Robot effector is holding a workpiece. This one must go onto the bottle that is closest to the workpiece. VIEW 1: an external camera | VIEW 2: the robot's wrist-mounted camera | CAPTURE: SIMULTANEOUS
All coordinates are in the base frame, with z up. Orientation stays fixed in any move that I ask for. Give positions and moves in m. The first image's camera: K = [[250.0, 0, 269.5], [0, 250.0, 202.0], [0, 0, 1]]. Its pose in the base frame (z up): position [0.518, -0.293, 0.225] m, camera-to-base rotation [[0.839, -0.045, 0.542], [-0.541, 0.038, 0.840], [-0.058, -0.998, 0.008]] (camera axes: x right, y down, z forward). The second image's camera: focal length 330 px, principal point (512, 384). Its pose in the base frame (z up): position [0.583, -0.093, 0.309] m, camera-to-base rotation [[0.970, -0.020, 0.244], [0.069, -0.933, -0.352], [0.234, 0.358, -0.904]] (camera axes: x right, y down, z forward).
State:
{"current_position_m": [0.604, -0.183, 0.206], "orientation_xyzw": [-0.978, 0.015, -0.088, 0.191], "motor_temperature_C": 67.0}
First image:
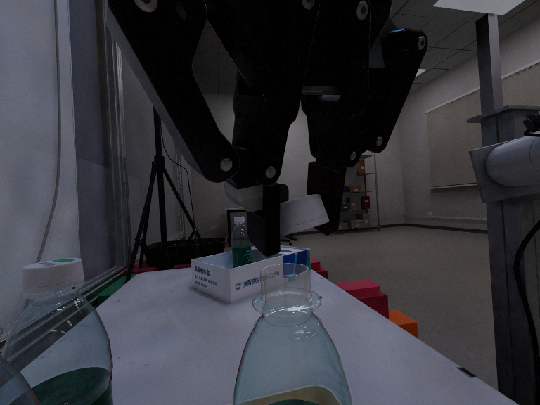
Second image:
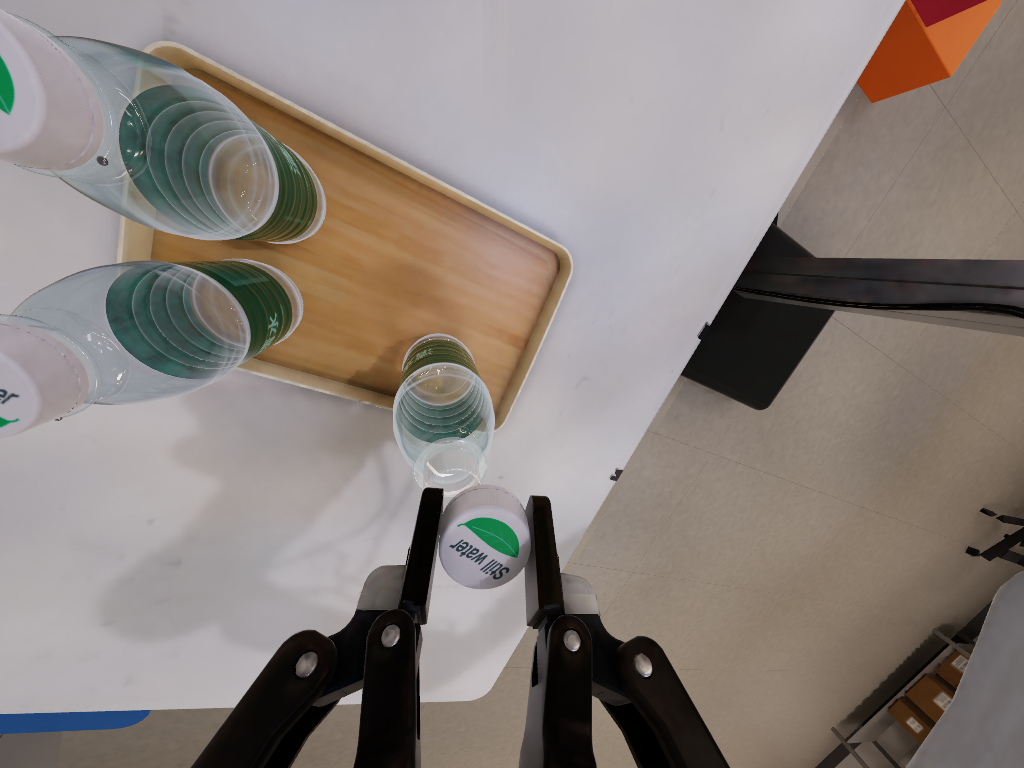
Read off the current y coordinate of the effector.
-0.183 m

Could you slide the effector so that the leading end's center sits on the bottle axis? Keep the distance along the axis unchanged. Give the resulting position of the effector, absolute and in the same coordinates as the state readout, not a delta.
[0.594, -0.182, 0.206]

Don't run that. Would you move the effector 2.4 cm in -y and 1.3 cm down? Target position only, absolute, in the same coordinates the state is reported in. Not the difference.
[0.604, -0.207, 0.193]
